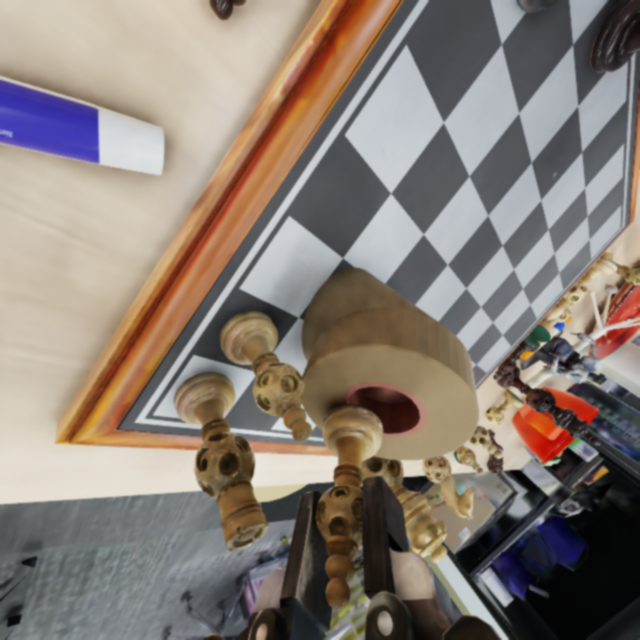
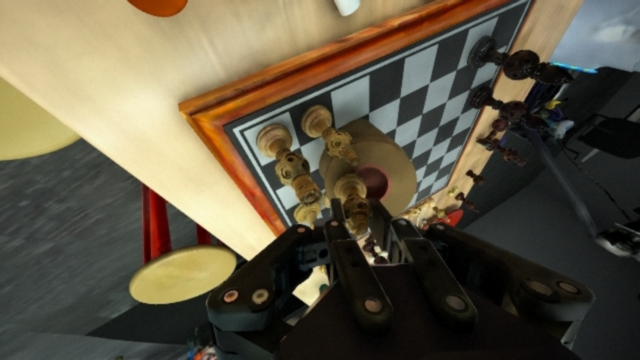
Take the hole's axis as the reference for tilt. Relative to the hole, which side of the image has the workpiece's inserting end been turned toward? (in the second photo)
Left
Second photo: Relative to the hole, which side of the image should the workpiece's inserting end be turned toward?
Right
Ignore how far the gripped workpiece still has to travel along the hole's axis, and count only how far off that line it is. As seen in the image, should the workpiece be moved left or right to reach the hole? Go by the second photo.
Right
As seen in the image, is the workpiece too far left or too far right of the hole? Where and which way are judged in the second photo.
Too far left
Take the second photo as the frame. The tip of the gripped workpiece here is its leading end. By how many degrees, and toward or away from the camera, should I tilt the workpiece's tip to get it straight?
3 degrees, toward the camera.
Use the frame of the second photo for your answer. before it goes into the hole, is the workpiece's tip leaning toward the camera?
no
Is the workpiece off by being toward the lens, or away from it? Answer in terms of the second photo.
Away from the lens, 1.9 mm.
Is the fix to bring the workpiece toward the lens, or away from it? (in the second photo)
Toward the lens, 1.9 mm.
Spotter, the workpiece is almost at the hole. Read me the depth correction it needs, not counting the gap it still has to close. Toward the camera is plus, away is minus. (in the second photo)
+1.9 mm
